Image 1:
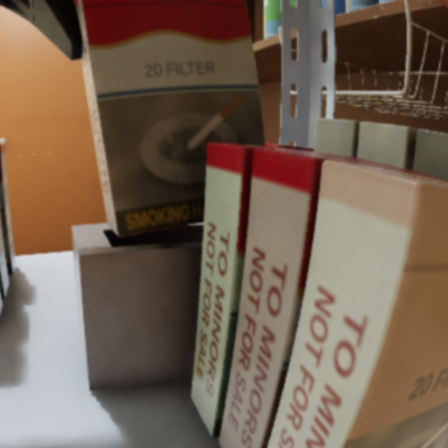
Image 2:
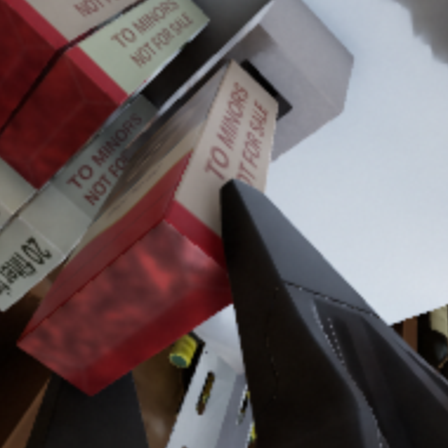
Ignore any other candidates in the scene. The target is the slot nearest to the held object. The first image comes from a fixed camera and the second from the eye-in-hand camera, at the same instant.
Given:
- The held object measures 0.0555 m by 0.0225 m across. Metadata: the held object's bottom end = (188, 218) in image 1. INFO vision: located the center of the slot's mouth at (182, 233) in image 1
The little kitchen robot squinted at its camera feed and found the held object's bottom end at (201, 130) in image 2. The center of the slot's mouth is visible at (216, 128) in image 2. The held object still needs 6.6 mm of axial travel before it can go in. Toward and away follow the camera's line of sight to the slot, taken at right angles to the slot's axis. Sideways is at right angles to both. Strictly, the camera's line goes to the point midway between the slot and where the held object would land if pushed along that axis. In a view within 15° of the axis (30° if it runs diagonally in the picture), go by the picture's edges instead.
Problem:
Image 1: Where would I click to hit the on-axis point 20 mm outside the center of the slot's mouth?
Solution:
(184, 180)
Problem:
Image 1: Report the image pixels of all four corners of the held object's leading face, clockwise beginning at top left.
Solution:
(107, 227), (242, 204), (271, 212), (118, 238)
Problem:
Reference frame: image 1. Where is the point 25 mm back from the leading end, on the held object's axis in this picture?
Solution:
(180, 149)
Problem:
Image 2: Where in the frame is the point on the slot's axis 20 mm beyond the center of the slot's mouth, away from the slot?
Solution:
(198, 156)
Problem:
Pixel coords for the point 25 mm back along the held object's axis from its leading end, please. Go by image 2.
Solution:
(186, 166)
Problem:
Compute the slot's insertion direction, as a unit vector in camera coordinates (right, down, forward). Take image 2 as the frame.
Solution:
[0.31, -0.49, 0.81]
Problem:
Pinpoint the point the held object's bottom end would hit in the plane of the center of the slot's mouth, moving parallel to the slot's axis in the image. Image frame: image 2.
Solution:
(207, 122)
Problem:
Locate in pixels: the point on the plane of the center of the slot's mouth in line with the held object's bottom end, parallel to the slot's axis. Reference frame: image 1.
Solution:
(187, 236)
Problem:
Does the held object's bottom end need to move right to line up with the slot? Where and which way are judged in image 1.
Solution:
no
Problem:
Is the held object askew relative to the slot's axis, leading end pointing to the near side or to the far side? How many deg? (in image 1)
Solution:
2 deg to the near side
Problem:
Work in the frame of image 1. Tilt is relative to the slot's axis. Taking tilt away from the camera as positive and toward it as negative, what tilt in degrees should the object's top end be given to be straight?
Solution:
-2°
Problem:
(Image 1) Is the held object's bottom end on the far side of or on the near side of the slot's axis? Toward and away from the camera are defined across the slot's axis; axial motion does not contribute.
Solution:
near side
